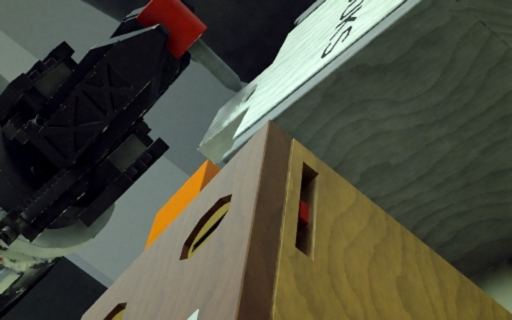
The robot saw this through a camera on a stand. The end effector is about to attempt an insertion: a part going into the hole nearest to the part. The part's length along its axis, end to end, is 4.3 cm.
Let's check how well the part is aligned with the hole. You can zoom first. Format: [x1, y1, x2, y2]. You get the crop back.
[190, 0, 300, 110]
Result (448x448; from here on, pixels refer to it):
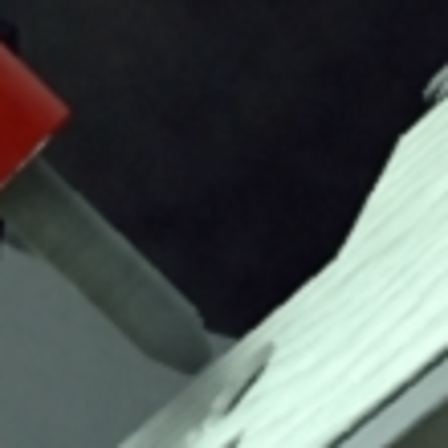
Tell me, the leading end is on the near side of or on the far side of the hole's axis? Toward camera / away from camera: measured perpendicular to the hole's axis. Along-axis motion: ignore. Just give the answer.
far side
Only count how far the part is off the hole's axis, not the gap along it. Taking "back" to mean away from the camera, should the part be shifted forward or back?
forward
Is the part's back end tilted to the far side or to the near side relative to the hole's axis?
far side
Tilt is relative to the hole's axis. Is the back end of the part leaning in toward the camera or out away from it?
away
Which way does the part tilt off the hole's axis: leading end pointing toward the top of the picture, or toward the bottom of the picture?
down
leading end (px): (204, 365)
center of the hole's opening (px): (239, 385)
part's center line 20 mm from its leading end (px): (36, 202)
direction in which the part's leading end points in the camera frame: [0.72, 0.69, 0.11]
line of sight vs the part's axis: 87.1°
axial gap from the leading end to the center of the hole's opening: 2 mm
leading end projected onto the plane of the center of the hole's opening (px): (218, 377)
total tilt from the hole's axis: 9.1°
